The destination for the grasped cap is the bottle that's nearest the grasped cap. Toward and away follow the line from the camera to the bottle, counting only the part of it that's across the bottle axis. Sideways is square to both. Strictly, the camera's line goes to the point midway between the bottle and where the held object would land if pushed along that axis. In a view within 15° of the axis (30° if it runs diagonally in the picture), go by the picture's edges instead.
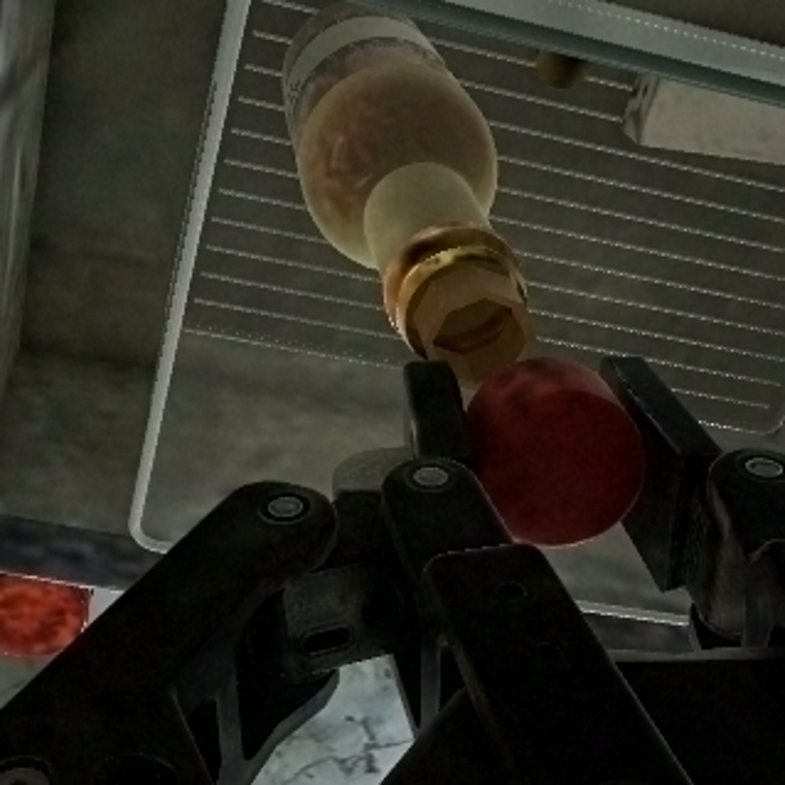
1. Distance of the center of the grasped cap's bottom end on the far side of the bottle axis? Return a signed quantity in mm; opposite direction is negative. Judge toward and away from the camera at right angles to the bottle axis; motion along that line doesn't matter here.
+4.1
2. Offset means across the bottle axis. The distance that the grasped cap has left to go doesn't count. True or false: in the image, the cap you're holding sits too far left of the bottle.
False
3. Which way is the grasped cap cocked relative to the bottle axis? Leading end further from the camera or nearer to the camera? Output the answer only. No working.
Further
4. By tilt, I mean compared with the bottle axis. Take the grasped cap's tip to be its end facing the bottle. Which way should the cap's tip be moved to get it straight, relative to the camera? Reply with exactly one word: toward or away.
toward
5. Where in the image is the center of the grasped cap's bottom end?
(540, 432)
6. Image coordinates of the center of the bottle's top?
(479, 342)
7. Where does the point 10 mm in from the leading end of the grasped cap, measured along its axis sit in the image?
(556, 461)
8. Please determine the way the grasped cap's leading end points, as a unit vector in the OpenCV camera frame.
[0.00, -0.36, 0.93]
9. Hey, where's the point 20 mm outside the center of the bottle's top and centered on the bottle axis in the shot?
(508, 404)
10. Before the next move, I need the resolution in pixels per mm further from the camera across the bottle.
4.9
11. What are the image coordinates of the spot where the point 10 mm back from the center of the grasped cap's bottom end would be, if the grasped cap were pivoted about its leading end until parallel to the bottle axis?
(559, 471)
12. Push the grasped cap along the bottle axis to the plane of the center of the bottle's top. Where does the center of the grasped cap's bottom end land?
(501, 353)
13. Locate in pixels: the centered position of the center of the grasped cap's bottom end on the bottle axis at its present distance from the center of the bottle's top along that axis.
(515, 419)
